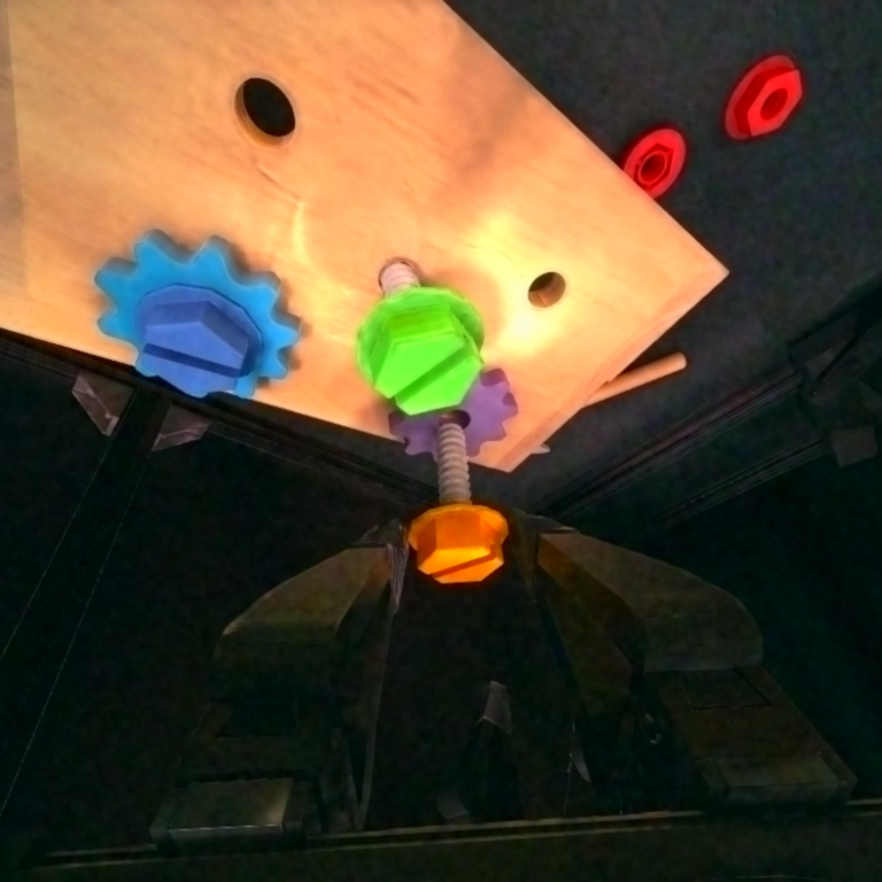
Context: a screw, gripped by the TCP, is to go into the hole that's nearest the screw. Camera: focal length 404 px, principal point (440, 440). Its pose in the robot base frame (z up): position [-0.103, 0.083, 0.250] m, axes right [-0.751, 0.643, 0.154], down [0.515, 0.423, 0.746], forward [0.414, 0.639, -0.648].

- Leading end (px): (449, 431)
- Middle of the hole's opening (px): (454, 421)
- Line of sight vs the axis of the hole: 47°
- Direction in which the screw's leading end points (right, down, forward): [-0.04, -0.73, 0.68]
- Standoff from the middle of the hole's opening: 2.0 mm
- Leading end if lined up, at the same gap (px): (455, 425)
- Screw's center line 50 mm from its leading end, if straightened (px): (474, 540)
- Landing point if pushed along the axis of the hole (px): (448, 428)
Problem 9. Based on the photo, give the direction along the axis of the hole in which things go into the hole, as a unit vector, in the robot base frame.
[0.00, 0.00, -1.00]
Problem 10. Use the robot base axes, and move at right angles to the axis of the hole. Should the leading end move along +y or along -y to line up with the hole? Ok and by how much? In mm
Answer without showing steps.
-y, 0.9 mm
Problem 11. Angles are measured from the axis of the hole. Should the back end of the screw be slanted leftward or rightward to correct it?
It should be slanted rightward.
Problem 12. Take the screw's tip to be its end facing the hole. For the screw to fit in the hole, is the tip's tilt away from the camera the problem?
Yes
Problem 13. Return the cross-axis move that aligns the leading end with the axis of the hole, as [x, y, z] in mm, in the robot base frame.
[-4.1, -0.9, 0.0]
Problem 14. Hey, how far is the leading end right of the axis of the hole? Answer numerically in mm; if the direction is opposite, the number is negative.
-3.1
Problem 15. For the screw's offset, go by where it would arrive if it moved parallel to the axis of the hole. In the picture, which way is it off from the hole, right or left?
left
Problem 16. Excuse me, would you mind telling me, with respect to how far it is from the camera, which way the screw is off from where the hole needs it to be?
Too far from the camera
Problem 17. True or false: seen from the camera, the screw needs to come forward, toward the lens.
True
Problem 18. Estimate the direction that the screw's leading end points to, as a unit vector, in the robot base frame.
[-0.07, 0.10, -0.99]
